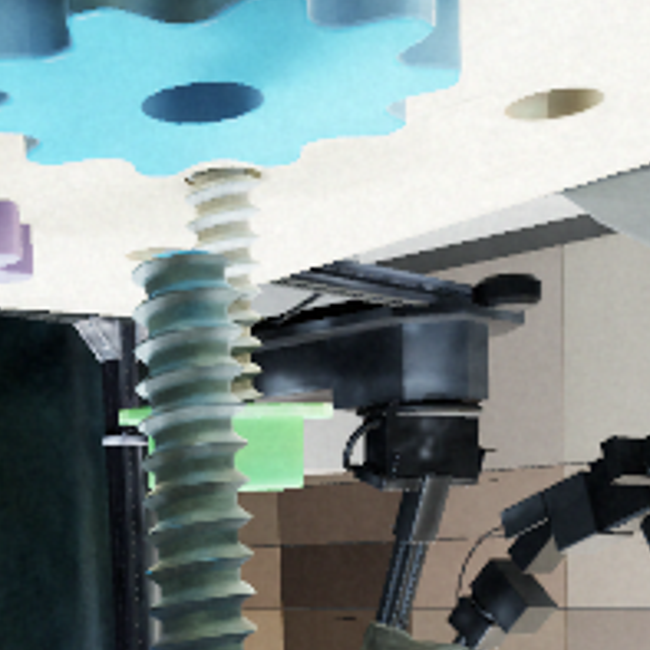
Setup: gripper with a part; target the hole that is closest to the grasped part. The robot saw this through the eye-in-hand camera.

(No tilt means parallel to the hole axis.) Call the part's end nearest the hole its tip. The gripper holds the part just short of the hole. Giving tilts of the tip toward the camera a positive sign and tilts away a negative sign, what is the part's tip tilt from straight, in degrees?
-4°

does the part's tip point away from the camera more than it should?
yes

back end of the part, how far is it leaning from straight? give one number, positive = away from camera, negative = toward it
-4°

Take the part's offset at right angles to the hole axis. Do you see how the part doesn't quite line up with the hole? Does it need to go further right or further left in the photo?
It needs to go further right.

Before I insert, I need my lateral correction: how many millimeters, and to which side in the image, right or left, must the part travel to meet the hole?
3.1 mm, right

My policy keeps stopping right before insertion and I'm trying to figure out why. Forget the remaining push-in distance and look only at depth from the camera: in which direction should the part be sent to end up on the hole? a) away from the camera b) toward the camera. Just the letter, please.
a
